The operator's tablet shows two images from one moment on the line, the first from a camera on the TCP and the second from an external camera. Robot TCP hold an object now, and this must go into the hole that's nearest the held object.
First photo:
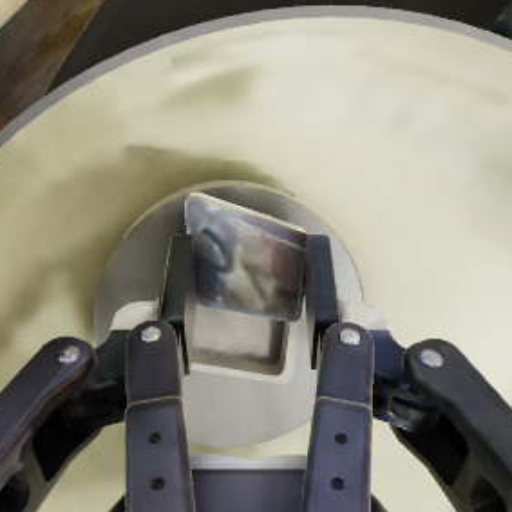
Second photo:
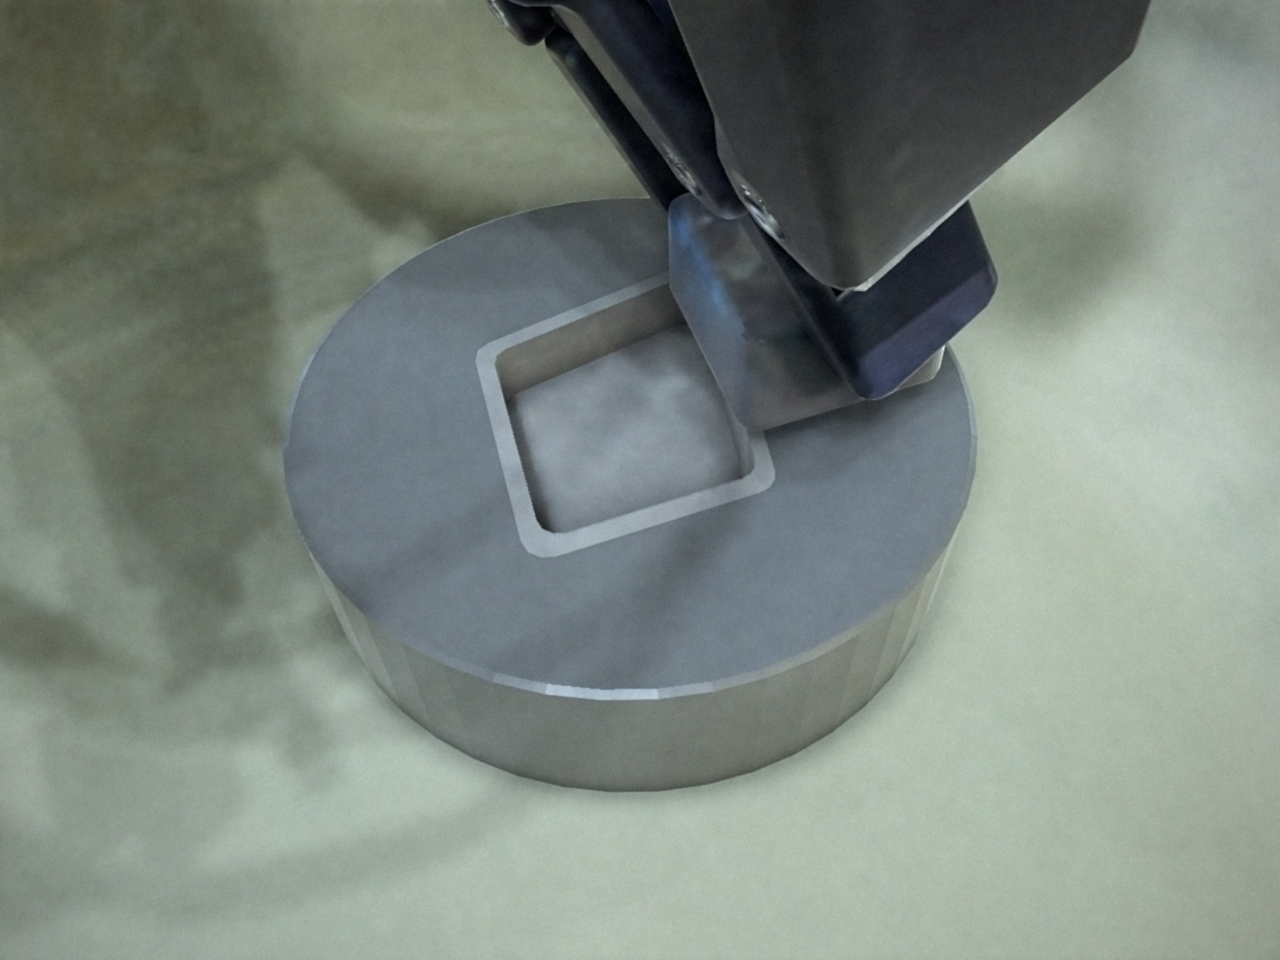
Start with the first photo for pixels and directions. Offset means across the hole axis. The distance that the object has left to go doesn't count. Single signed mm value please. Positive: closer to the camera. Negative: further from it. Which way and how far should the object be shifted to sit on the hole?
-25.3

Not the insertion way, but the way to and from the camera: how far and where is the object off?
25.3 mm too close to the camera

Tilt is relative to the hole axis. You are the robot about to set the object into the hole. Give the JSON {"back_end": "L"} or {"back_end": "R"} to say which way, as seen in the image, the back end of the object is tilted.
{"back_end": "L"}

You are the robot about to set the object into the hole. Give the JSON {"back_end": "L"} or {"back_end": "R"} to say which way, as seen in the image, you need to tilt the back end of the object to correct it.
{"back_end": "R"}

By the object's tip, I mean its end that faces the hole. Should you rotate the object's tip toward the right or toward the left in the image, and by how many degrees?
Toward the left, 3°

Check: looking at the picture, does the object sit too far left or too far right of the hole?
Too far right

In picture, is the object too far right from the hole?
Yes

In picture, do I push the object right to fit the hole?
No
